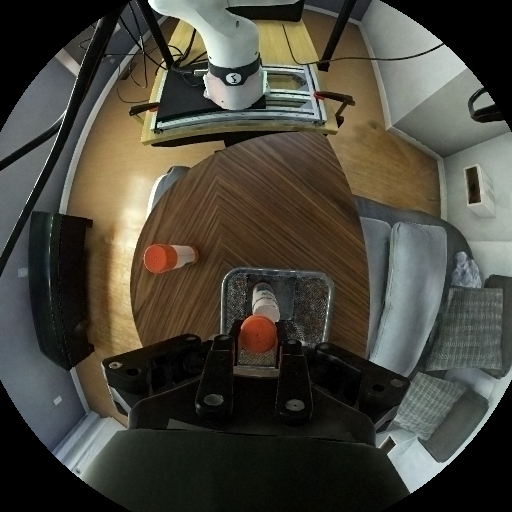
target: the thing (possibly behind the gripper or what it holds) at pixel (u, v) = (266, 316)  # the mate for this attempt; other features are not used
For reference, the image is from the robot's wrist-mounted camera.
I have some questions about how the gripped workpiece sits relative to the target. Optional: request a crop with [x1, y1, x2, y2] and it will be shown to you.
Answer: [200, 290, 300, 390]
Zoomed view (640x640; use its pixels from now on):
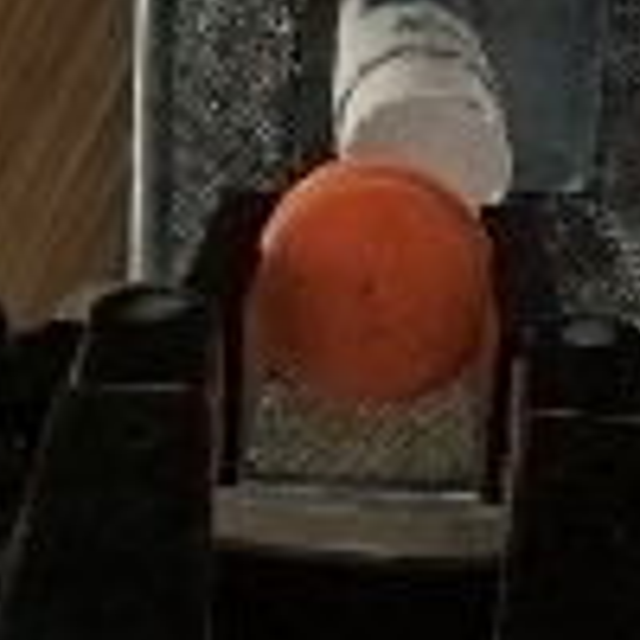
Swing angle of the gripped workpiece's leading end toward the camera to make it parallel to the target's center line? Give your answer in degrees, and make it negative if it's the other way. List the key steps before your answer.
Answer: Leading end at (372, 262)
20 mm back along its center line: (373, 285)
If it were straight, that would be at (375, 333)
The difference has a component of 44.6 px toward the camera
At about 7.8 px/mm, that's 44.6 / 7.8 = 5.7 mm
Its back end leans asin(5.7 / 20) = 17° that way, so its leading end points away from the camera
Final answer: 17
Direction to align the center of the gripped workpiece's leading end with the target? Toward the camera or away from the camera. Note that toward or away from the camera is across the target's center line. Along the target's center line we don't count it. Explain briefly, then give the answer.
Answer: Leading end at (372, 262), target at (426, 169)
Gap along the axis ≈ 20.0 mm
Pushed straight on, it lands at (369, 206)
Its miss has a component of 30.1 px away from the camera
Scale that way ≈ 6.48 px/mm
Offset = 30.1 / 6.48 = 4.6 mm
Final answer: toward
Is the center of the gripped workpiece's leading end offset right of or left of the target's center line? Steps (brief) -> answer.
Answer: Leading end at (372, 262), target at (426, 169)
Gap along the axis ≈ 20.0 mm
Pushed straight on, it lands at (369, 206)
Its miss has a component of 60.5 px left
Scale that way ≈ 7.07 px/mm
Offset = 60.5 / 7.07 = 8.6 mm
Final answer: left
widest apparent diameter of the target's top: 169 px
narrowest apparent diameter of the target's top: 155 px
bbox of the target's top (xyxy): [342, 89, 511, 245]
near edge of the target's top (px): (418, 89)
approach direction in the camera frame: [-0.01, -0.04, 1.00]
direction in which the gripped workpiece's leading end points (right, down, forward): [0.00, 0.25, 0.97]
